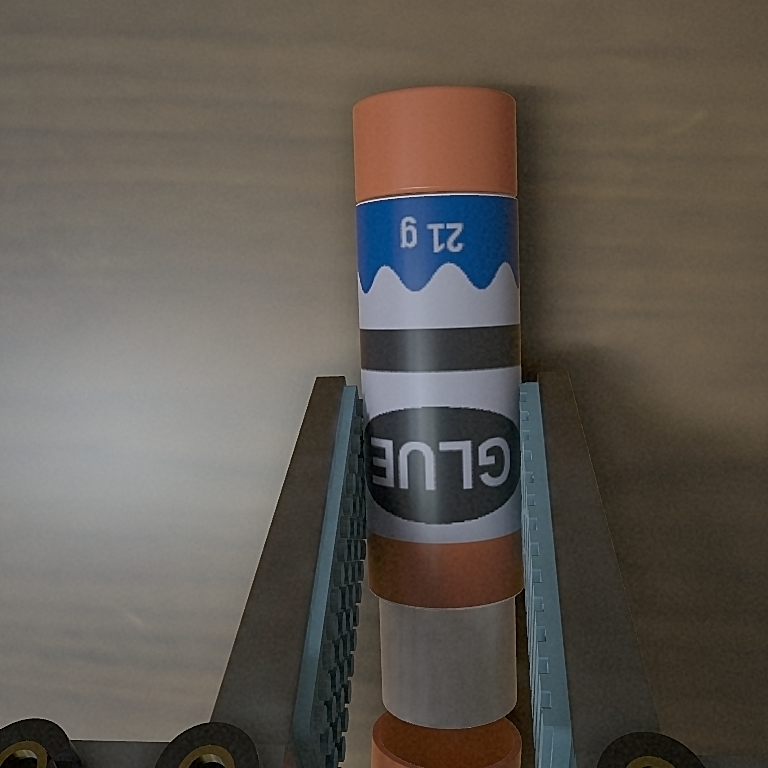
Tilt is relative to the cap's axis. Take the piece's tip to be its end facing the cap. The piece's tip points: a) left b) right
b

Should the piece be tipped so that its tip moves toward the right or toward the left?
Its tip should move toward the left.

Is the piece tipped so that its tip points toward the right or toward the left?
Its tip points toward the right.

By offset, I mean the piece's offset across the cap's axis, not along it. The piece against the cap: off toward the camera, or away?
toward the camera

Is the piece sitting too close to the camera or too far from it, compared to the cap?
Too close
